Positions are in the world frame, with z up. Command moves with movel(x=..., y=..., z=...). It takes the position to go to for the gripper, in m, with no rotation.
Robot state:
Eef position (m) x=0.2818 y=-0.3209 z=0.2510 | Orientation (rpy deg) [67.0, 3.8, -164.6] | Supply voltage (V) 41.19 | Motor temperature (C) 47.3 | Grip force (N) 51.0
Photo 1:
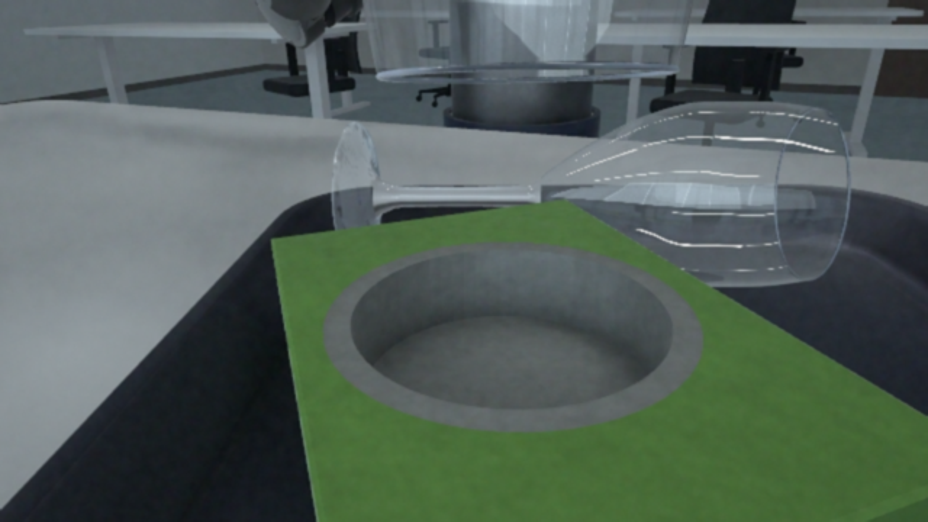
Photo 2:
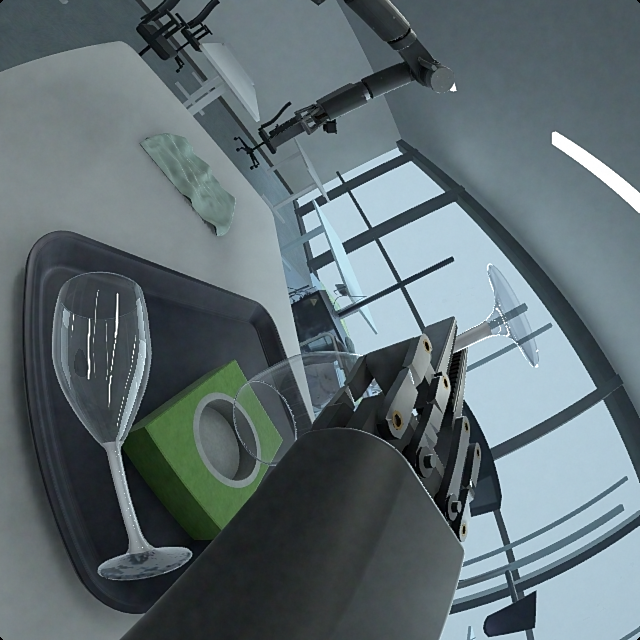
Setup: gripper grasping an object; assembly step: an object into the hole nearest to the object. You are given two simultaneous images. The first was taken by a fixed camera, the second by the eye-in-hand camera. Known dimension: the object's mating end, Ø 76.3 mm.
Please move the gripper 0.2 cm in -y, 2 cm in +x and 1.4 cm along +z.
movel(x=0.3018, y=-0.3229, z=0.2650)
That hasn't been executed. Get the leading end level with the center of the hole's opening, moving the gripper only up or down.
movel(x=0.2818, y=-0.3209, z=0.1963)
